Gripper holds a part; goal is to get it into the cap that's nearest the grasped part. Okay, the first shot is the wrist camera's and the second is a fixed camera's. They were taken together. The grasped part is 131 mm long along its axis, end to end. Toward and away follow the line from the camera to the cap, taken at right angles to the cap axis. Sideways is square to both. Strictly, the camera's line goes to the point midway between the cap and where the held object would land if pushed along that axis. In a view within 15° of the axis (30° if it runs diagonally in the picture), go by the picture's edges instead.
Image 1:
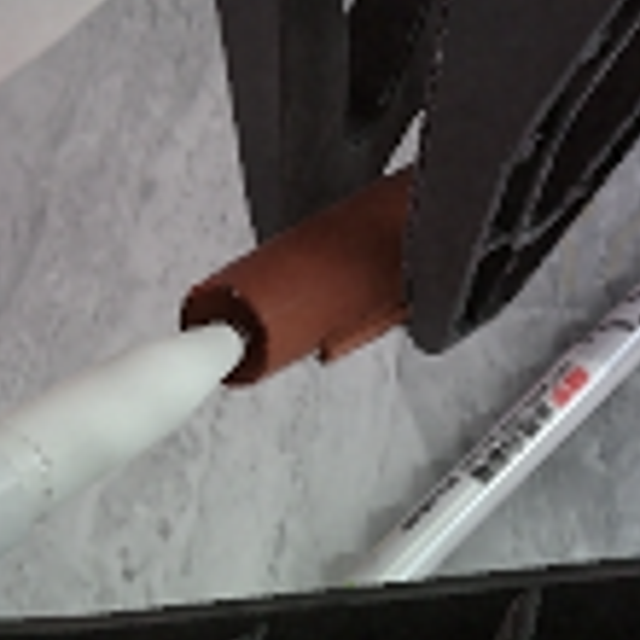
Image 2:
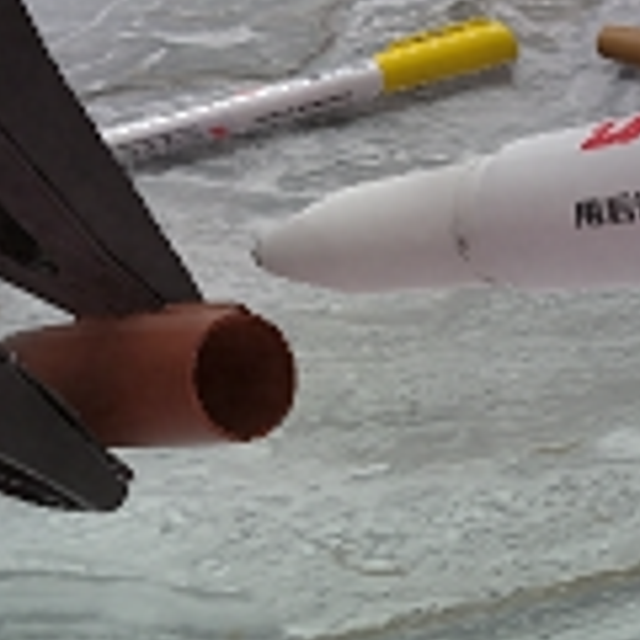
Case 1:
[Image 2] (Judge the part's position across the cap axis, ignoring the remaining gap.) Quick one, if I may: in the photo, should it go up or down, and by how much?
Down, 9.5 mm

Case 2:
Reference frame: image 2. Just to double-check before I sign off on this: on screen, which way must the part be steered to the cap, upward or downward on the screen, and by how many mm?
Downward, 9.5 mm

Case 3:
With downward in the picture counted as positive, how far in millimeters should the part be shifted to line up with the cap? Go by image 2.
+9.5 mm

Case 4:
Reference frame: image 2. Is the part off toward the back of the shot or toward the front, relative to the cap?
Toward the front

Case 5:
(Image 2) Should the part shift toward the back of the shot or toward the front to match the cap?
Toward the back
